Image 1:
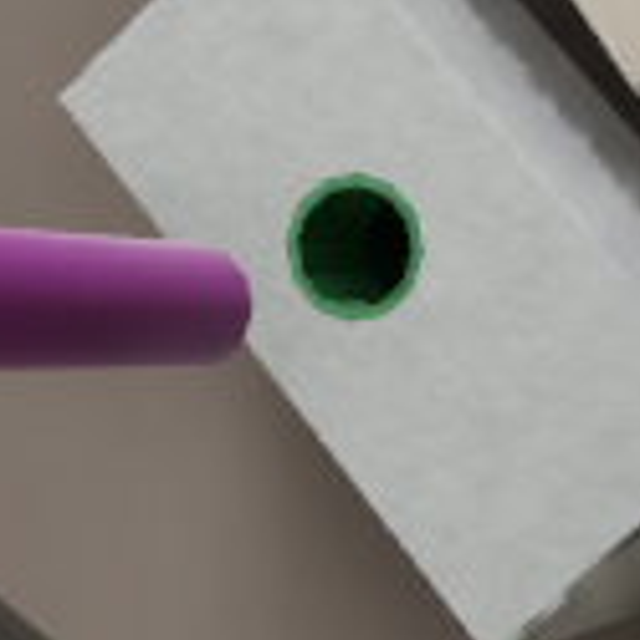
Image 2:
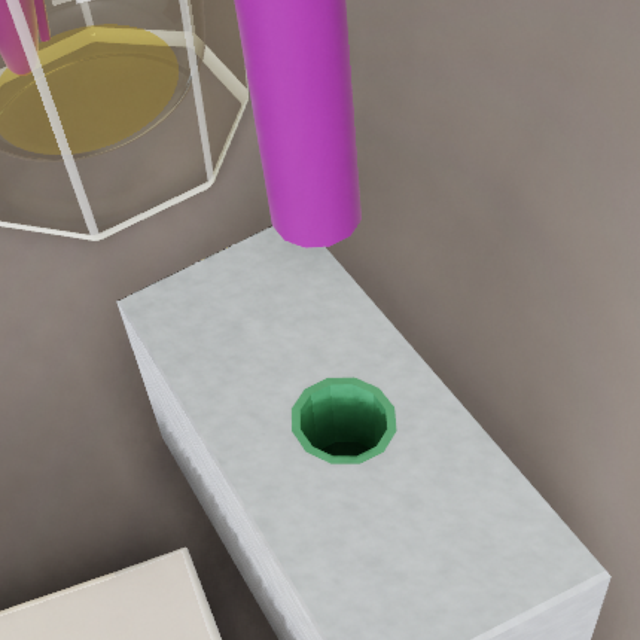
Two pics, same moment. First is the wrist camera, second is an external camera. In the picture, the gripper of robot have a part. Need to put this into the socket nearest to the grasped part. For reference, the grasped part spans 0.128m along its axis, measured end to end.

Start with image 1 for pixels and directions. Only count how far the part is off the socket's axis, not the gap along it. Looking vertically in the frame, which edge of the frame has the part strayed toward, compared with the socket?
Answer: The bottom edge
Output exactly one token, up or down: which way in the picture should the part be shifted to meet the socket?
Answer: up
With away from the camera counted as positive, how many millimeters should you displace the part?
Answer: 2 mm
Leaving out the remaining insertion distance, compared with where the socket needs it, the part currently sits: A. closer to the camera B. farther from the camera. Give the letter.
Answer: A
